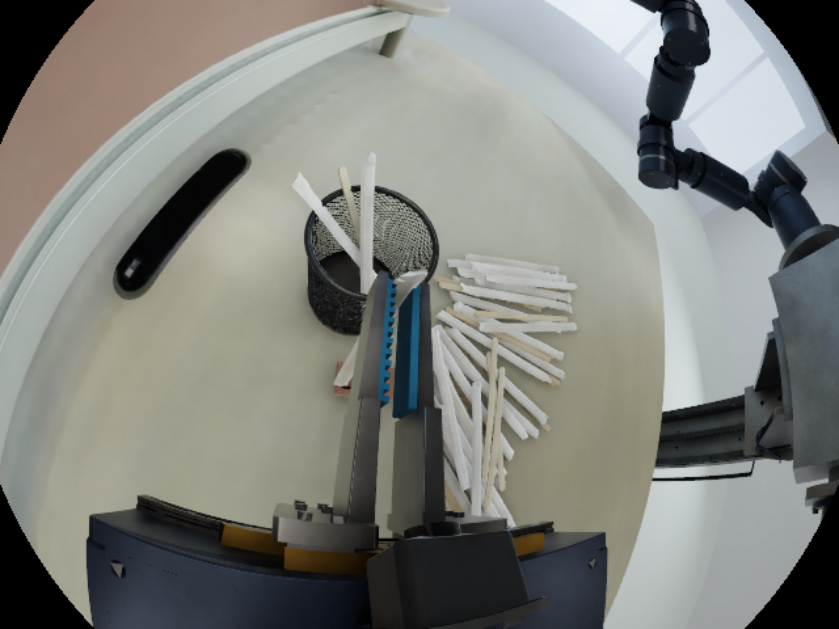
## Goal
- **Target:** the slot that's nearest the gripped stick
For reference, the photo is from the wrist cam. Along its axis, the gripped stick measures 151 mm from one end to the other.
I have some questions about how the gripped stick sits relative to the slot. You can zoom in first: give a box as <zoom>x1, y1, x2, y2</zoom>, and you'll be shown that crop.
<zoom>280, 300, 420, 440</zoom>
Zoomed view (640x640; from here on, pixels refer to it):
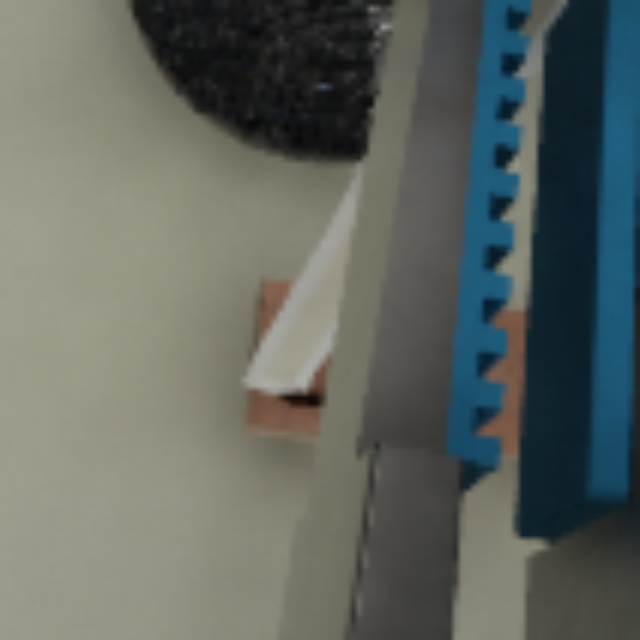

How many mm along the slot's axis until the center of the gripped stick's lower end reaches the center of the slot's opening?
Hard to tell from nearly end-on: about 0 to 25 mm. A side view would settle it.
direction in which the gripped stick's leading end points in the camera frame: [-0.39, 0.46, 0.80]
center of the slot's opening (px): (308, 396)

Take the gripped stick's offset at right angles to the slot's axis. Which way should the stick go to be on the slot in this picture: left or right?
right

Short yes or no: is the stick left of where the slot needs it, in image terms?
Yes
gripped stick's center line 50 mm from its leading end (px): (336, 289)

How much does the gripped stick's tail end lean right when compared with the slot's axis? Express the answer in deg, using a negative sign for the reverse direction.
4

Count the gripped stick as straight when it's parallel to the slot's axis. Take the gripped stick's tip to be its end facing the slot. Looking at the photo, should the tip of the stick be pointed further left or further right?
It should be pointed further right.
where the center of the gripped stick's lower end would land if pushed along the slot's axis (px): (267, 392)

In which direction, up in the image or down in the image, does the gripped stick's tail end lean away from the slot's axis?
up
